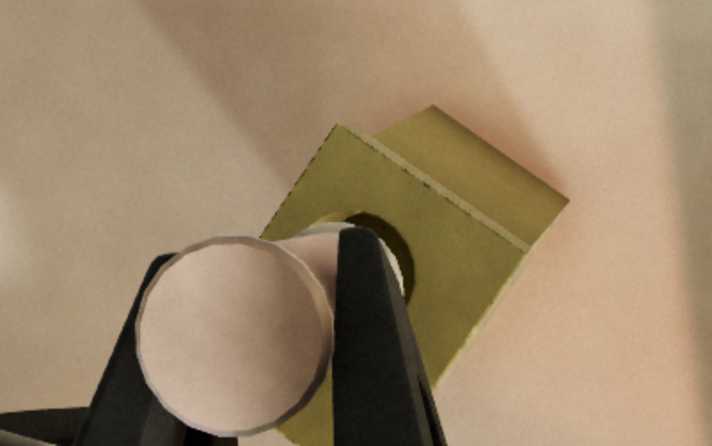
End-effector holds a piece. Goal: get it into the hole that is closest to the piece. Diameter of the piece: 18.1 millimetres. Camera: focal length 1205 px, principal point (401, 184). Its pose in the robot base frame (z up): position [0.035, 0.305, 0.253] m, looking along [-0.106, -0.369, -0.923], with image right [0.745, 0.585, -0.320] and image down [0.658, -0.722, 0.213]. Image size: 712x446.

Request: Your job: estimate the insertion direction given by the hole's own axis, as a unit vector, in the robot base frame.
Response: [0.00, -0.31, -0.95]

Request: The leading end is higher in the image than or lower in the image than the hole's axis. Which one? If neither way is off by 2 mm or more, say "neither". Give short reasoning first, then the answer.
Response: Leading end at (336, 290), hole at (351, 274)
Gap along the axis ≈ 31.0 mm
Pushed straight in, it lands at (370, 277)
Its miss has a component of 2.9 px down in the image
Scale that way ≈ 6.3 px/mm
Offset = 2.9 / 6.3 = 0.5 mm
Answer: neither

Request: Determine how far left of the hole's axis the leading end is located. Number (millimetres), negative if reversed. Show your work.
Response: Leading end at (336, 290), hole at (351, 274)
Gap along the axis ≈ 31.0 mm
Pushed straight in, it lands at (370, 277)
Its miss has a component of 19.7 px right
Scale that way ≈ 6.21 px/mm
Offset = 19.7 / 6.21 = 3.2 mm
Answer: -3.2

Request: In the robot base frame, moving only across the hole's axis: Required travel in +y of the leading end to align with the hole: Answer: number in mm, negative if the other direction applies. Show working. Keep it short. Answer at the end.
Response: Move right ≈ -3.2 mm, along [0.75, 0.63, -0.20]
Move down in the image ≈ -0.5 mm, along [0.66, -0.71, 0.23]
y: -3.2 × 0.63 + -0.5 × -0.71 = -1.7 mm
Answer: -1.7

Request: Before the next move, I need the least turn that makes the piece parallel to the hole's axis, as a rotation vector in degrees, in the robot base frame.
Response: [-1, 0, 0]

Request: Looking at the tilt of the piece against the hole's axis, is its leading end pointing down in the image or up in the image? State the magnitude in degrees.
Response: up, 1°

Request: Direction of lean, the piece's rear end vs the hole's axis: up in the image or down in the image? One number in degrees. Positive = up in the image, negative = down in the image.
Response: -1

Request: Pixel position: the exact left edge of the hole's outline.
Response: (287, 274)

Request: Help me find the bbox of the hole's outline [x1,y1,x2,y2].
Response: [288, 210, 414, 338]

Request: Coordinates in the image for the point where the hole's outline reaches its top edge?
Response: (351, 209)

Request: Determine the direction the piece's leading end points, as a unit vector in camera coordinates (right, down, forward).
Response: [0.13, 0.01, 0.99]
